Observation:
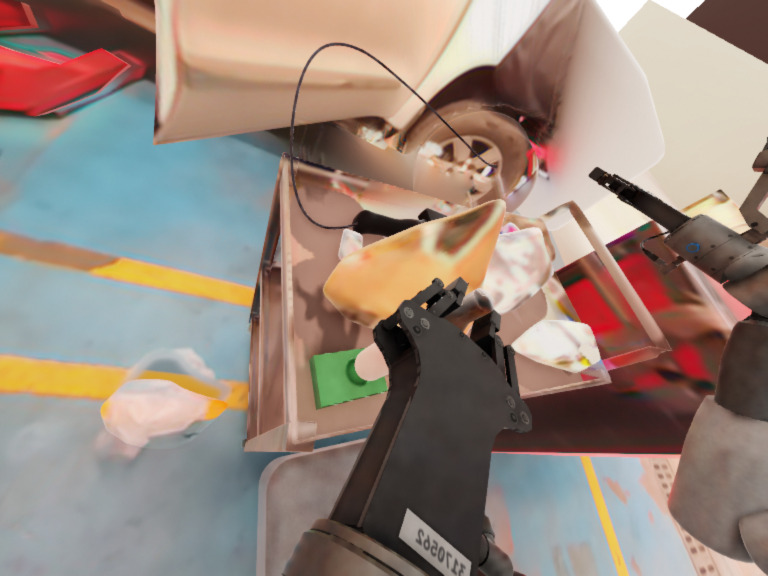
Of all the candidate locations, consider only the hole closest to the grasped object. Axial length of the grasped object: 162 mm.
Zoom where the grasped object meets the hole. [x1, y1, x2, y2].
[320, 310, 420, 410]
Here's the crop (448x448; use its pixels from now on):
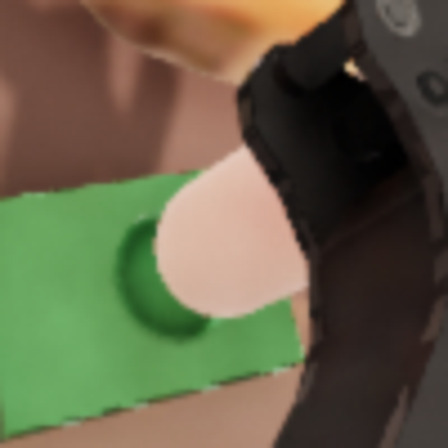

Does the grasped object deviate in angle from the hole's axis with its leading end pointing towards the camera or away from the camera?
Towards

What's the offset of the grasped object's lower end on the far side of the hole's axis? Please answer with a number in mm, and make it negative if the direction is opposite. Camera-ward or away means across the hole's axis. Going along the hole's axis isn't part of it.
-10.8

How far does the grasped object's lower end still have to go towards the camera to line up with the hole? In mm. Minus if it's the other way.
-10.8

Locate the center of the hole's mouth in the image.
(178, 270)

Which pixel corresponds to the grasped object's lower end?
(215, 249)

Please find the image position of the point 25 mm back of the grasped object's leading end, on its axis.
(268, 220)

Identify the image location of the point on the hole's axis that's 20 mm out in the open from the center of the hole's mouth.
(207, 253)

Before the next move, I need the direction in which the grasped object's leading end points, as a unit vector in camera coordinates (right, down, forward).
[-0.52, 0.47, 0.71]

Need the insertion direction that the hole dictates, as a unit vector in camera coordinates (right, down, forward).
[-0.46, 0.46, 0.76]

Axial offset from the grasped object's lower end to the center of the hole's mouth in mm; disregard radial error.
Can't tell exactly from this far: about 28 to 64 mm. A closer look would help.

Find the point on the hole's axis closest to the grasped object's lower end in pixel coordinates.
(249, 228)

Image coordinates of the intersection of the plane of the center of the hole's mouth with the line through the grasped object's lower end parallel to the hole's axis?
(146, 290)

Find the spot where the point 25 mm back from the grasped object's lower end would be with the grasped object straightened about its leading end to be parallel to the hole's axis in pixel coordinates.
(261, 222)
